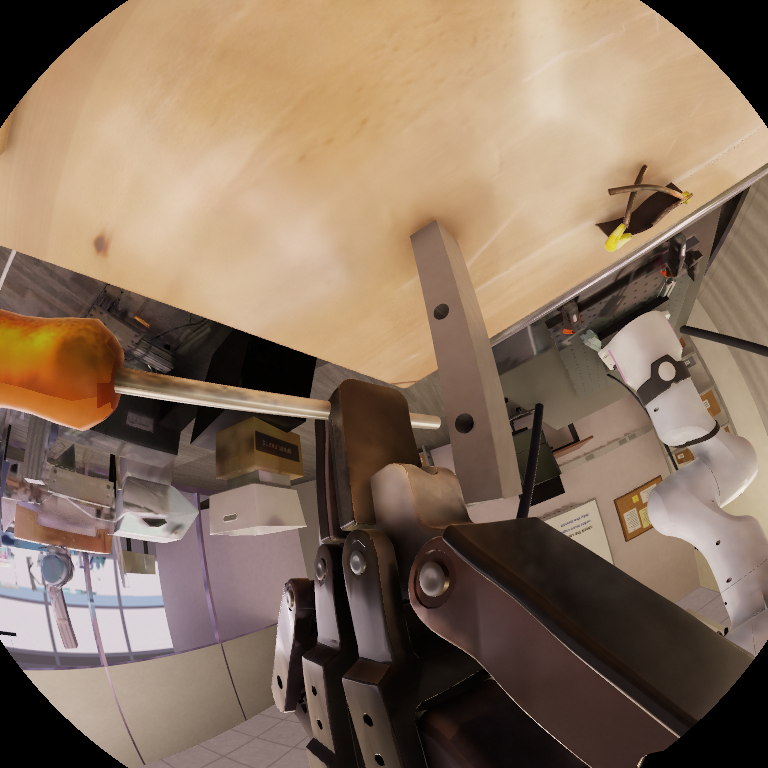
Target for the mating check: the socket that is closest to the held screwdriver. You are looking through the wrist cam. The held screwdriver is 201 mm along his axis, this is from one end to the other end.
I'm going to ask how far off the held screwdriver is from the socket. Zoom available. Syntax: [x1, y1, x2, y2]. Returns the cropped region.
[410, 380, 510, 480]
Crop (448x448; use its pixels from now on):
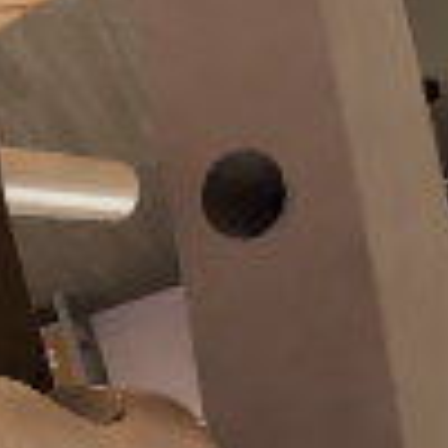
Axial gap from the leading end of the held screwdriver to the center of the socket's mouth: 22.3 mm
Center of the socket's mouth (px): (242, 194)
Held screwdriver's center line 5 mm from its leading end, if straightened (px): (83, 183)
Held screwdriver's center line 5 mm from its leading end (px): (71, 187)

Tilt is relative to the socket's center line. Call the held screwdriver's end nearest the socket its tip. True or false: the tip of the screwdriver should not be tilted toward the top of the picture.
True

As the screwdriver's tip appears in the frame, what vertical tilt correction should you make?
Tip tilted down
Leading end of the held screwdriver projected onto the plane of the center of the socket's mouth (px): (254, 221)
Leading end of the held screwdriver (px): (120, 191)

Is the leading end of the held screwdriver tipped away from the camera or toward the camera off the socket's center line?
Toward
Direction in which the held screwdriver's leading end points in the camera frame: [0.81, 0.15, 0.57]
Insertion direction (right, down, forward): [0.66, 0.21, 0.72]

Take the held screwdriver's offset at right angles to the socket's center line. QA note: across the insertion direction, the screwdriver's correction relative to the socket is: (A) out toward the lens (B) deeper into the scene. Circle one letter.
B

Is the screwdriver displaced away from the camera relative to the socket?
No
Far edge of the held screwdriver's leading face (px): (100, 186)
